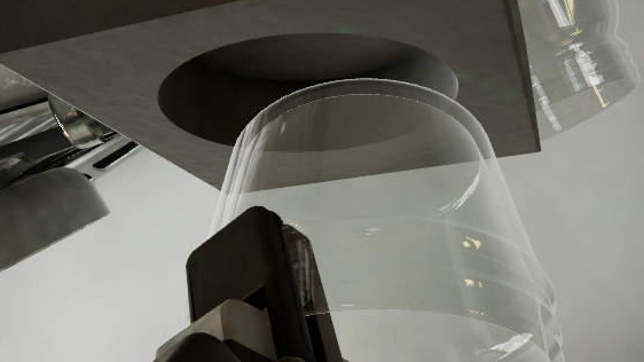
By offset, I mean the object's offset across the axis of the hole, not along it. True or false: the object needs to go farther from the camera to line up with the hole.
False
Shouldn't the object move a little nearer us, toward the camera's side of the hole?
Yes
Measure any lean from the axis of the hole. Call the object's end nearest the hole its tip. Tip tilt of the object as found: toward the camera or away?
As found, the tip is tilted 19° away from the camera.
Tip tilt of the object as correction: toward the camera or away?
As correction, the tip should be tilted 19° toward the camera.
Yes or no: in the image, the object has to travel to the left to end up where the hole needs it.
Yes
